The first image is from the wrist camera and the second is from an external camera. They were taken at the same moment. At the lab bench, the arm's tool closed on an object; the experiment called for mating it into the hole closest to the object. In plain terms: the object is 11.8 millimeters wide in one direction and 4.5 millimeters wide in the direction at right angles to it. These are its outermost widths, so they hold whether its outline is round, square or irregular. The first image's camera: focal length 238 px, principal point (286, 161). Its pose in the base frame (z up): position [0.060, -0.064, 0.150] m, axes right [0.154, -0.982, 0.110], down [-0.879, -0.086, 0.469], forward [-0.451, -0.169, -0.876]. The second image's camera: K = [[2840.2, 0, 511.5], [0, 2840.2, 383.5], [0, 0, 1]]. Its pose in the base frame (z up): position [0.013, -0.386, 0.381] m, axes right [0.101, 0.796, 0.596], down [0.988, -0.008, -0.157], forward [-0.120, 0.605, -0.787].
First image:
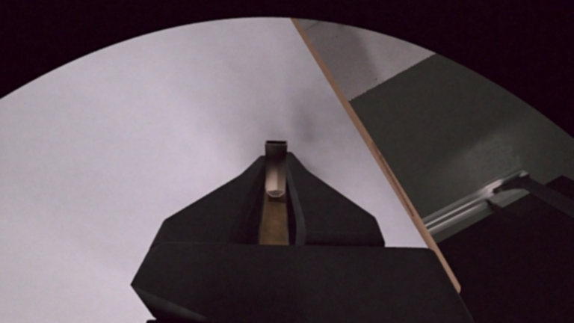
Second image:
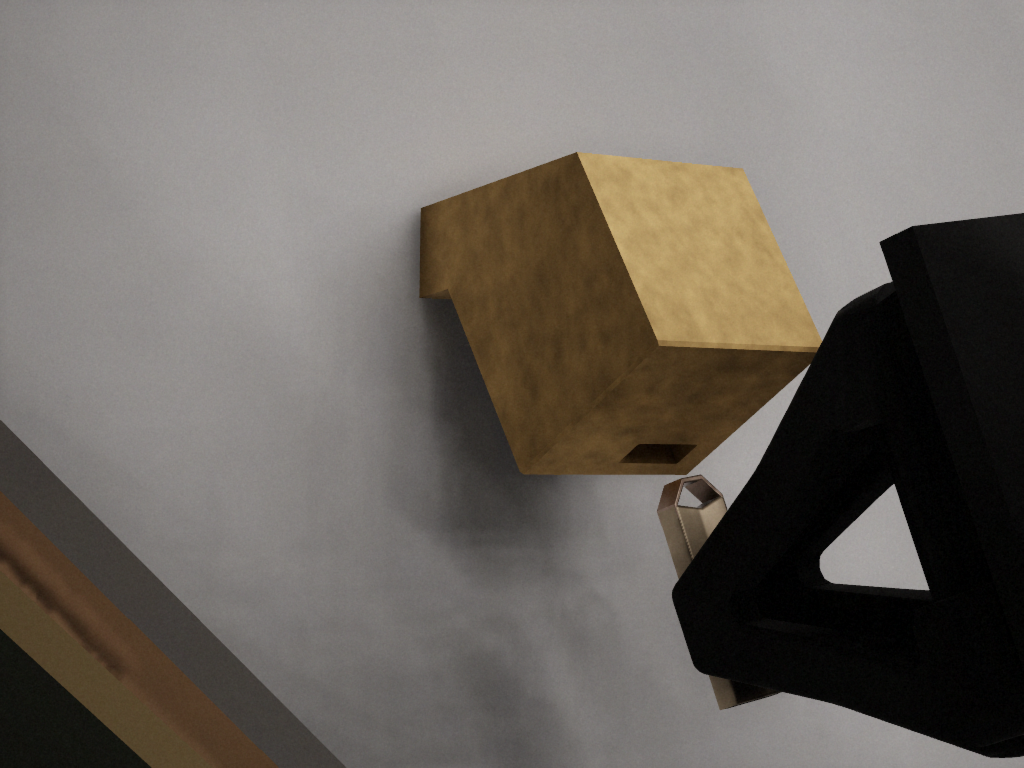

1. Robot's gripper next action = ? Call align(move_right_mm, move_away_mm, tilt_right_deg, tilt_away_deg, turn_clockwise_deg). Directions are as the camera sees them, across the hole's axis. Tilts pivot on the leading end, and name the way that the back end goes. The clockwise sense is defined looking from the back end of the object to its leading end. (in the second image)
align(-2.0, -1.7, 5, -16, 0)
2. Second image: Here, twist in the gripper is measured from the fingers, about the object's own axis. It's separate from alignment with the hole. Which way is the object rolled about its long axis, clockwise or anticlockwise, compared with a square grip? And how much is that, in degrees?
0°
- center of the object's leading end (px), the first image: (275, 194)
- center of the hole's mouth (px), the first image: (278, 198)
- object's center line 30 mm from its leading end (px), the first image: (276, 154)
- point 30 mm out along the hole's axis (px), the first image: (287, 170)
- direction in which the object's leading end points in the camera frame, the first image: [-0.04, 0.81, 0.59]
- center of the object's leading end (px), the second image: (682, 479)
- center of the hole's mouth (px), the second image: (658, 453)
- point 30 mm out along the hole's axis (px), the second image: (725, 614)
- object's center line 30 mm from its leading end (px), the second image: (738, 656)
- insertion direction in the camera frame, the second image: [-0.33, -0.84, 0.43]
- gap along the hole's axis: 5.2 mm
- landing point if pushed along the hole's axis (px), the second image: (671, 452)
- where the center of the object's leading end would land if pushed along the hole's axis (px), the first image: (274, 198)
